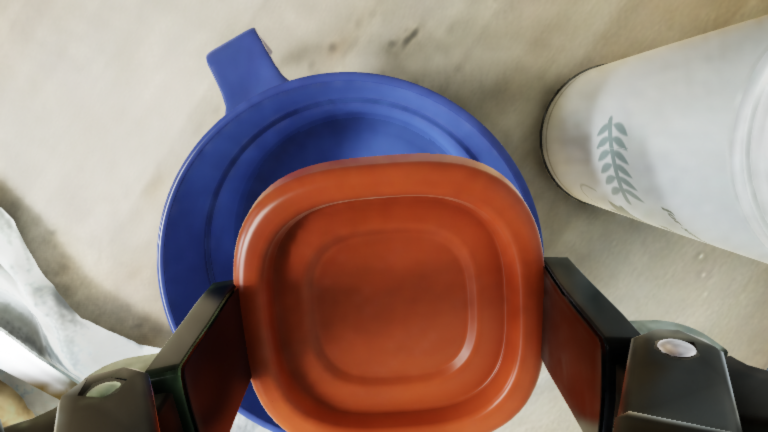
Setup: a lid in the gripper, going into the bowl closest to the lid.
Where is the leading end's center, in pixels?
x=391, y=302
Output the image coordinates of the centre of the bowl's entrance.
x=349, y=271
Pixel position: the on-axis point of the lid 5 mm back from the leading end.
x=391, y=311
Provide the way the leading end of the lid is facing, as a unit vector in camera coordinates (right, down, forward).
[0.01, -0.25, 0.97]
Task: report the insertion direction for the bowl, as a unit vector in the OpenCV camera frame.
[0.01, -0.16, 0.99]
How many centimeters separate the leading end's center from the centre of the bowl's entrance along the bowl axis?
2.28 cm
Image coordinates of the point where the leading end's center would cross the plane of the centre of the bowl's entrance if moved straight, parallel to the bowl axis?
x=390, y=275
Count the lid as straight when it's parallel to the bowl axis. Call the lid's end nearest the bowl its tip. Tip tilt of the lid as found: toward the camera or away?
As found, the tip is tilted 5.0° toward the camera.
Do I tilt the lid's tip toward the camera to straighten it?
No.
